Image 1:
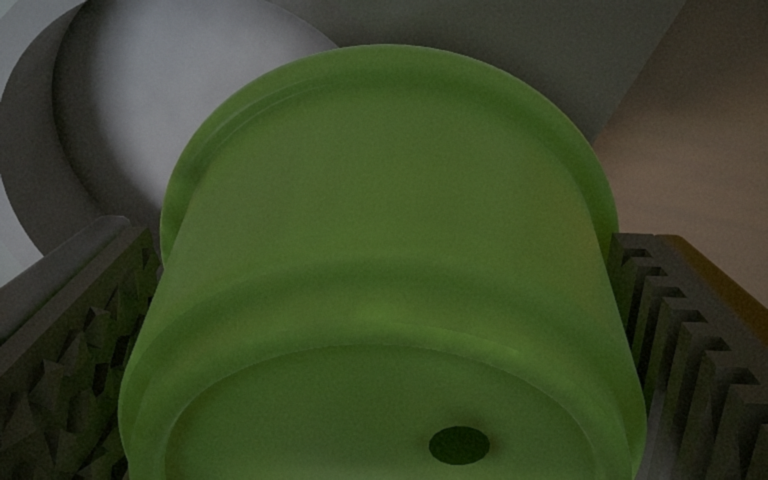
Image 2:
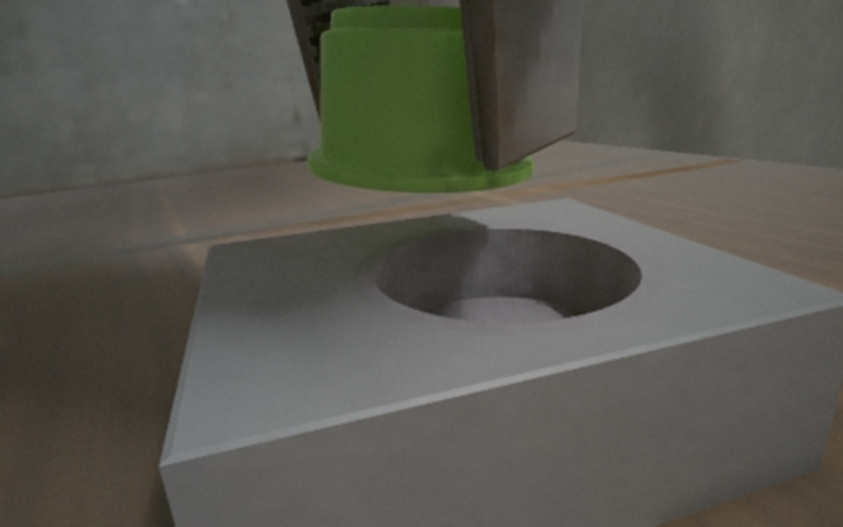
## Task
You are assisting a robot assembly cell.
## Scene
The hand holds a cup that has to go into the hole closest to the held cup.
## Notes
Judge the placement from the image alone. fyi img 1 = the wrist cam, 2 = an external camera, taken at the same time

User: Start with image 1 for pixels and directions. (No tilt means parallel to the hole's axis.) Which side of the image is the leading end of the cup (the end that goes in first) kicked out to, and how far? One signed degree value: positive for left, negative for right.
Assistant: -4°

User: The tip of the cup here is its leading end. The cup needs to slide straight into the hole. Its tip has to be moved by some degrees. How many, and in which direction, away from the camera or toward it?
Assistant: 3 degrees, away from the camera.

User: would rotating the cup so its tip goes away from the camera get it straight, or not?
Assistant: yes

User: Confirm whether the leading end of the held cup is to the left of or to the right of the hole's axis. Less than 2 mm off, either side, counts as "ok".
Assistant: Right
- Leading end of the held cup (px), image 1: (388, 259)
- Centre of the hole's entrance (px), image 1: (205, 188)
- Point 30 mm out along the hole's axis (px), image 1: (149, 336)
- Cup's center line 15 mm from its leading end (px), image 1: (384, 353)
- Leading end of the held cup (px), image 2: (420, 167)
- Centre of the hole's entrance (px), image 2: (502, 264)
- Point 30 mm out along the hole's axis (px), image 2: (502, 112)
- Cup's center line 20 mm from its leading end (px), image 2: (422, 73)
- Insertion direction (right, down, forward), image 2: [0.05, 0.94, 0.34]
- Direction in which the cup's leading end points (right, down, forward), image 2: [-0.02, 0.93, 0.36]
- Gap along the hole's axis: 17.8 mm
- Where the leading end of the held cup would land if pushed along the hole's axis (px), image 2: (424, 242)
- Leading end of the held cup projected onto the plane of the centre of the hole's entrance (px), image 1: (382, 184)

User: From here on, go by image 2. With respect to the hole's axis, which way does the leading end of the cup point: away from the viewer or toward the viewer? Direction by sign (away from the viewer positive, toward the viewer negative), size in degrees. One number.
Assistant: +1
